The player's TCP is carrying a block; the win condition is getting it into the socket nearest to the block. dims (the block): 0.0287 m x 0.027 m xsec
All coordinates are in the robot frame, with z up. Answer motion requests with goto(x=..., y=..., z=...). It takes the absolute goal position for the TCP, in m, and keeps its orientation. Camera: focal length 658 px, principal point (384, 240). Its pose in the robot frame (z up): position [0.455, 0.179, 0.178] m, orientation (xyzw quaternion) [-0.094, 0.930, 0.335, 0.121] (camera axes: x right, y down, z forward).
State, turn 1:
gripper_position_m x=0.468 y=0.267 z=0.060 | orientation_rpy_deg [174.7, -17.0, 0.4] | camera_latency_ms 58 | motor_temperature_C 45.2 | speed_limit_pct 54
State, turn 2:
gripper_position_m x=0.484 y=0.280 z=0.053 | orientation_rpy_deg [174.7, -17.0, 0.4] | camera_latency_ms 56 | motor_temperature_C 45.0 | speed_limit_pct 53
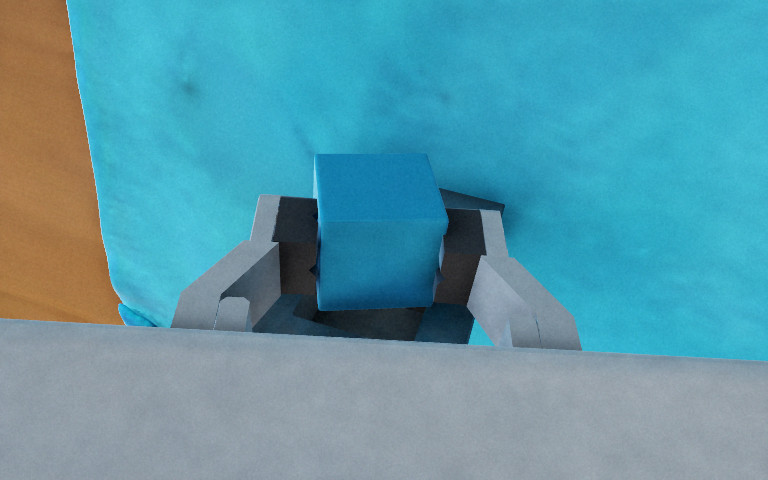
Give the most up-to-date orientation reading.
[174.7, -17.0, 0.4]

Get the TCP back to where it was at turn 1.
goto(x=0.468, y=0.267, z=0.060)

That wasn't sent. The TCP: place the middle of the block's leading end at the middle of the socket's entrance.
goto(x=0.483, y=0.286, z=0.055)

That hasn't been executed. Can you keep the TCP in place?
goto(x=0.484, y=0.280, z=0.053)
